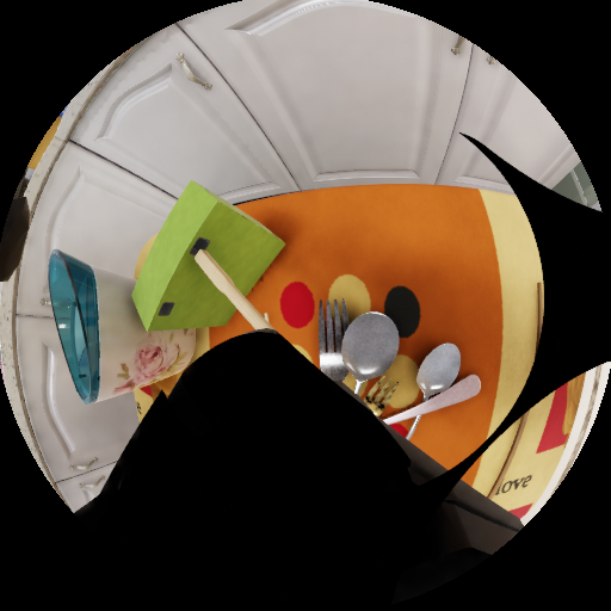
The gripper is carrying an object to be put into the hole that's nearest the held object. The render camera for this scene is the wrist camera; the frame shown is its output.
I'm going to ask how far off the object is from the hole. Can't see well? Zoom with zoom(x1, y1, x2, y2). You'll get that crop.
zoom(150, 220, 270, 340)
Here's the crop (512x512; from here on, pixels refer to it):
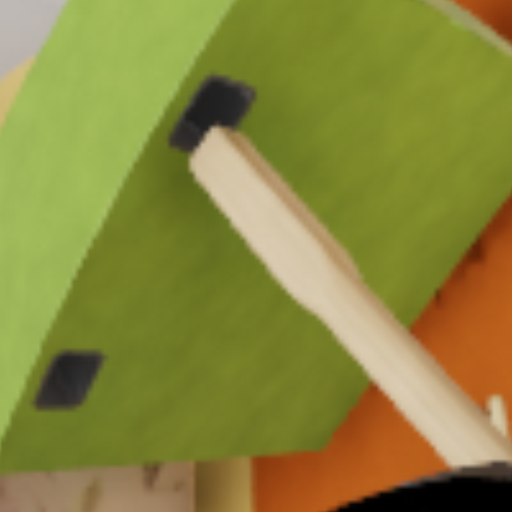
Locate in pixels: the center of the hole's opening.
[212, 117]
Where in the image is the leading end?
[212, 146]
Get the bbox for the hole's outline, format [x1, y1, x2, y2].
[169, 77, 254, 154]
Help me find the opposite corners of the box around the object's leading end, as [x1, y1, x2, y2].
[183, 119, 241, 173]
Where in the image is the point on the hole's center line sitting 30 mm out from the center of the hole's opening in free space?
[327, 252]
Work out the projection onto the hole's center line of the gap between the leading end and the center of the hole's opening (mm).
6 mm
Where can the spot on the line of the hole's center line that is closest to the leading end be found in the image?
[233, 142]
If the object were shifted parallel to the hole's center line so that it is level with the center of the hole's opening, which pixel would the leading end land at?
[192, 121]
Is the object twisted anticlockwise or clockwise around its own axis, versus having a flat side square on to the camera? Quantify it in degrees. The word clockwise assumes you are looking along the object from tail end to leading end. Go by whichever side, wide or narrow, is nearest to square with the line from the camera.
Can't tell exactly from this view: somewhere between 14° anticlockwise and 47° anticlockwise. I'd look again from closer, or from another side.
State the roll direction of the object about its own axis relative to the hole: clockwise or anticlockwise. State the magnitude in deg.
Can't tell exactly from this view: probably between 13° clockwise and 20° anticlockwise. A closer look or another angle would help.
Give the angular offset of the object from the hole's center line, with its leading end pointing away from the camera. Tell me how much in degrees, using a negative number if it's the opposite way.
0
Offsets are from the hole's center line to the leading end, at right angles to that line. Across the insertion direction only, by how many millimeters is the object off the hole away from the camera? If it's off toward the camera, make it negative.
-2 mm
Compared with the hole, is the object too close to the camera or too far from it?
Too close
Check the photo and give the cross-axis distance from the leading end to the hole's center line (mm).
3 mm
